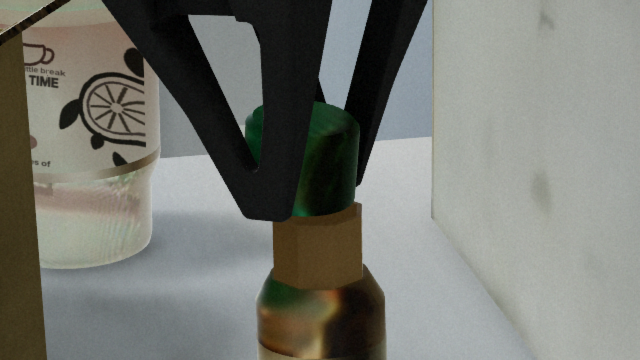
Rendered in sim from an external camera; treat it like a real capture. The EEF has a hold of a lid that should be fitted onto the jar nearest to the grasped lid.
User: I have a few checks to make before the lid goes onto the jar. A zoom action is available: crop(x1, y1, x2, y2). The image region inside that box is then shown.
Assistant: crop(150, 80, 390, 320)
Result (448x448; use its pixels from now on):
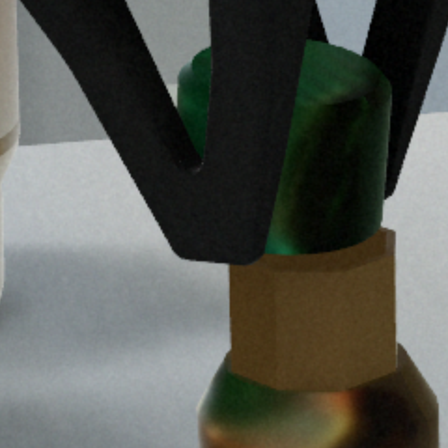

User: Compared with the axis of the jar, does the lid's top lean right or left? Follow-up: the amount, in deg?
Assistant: right, 6°

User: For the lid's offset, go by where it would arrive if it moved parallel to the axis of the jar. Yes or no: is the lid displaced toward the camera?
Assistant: Yes

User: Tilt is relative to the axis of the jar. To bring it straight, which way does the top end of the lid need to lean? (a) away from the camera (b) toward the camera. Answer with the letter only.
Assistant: a

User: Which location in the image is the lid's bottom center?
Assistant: [276, 212]

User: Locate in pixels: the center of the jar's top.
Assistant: [311, 242]

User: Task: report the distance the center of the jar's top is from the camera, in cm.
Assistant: 56.6 cm

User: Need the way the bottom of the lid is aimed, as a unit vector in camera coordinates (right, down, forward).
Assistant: [-0.08, 0.92, 0.39]

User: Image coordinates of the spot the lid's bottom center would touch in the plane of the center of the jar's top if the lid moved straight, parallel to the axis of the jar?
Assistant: [278, 250]

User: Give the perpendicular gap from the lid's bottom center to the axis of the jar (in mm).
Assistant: 6.0 mm
